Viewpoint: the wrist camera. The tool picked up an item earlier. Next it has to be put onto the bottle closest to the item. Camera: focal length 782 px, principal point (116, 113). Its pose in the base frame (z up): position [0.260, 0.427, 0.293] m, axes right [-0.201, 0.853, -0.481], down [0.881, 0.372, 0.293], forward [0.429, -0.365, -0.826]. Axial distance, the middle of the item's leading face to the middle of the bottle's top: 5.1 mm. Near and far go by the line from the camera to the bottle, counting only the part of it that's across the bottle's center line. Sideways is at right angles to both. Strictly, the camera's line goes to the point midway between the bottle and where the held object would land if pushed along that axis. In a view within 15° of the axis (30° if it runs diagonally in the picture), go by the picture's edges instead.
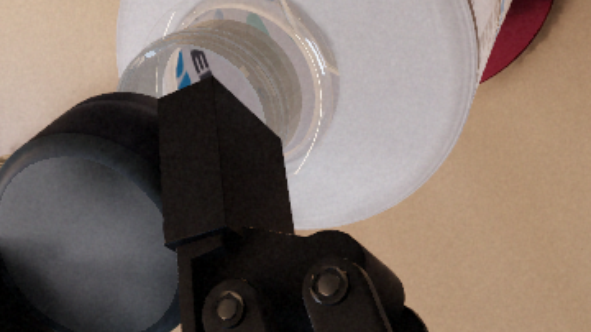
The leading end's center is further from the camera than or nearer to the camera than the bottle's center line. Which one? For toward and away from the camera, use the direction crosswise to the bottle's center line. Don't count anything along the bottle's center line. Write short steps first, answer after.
Leading end at (136, 192), bottle at (187, 124)
Gap along the axis ≈ 5.1 mm
Pushed straight on, it lands at (151, 179)
Its miss has a component of 61.9 px further from the camera
Scale that way ≈ 5.76 px/mm
Offset = 61.9 / 5.76 = 10.7 mm
Answer: further

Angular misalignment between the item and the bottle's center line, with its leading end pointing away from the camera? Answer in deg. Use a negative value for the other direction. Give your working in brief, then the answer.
If it were straight, the item would be seen about 36° from end-on
It's seen about 34° from end-on
Its rear end leans 36 - 34 = 2° nearer to the camera, so its leading end points further from the camera
Answer: +2

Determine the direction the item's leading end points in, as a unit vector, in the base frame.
[0.00, -0.10, -1.00]

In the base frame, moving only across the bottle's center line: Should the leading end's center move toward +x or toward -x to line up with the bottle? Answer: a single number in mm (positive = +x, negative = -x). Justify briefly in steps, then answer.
Move toward the bottom of the picture ≈ -3.1 mm, along [0.53, 0.85, 0.00]
Move further from the camera ≈ -10.7 mm, along [0.85, -0.53, 0.00]
x: -3.1 × 0.53 + -10.7 × 0.85 = -10.7 mm
Answer: -10.7

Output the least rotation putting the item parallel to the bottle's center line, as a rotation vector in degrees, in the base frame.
[6, 0, 0]
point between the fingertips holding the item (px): (104, 169)
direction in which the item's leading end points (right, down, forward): [0.40, -0.33, 0.86]
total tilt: 6°
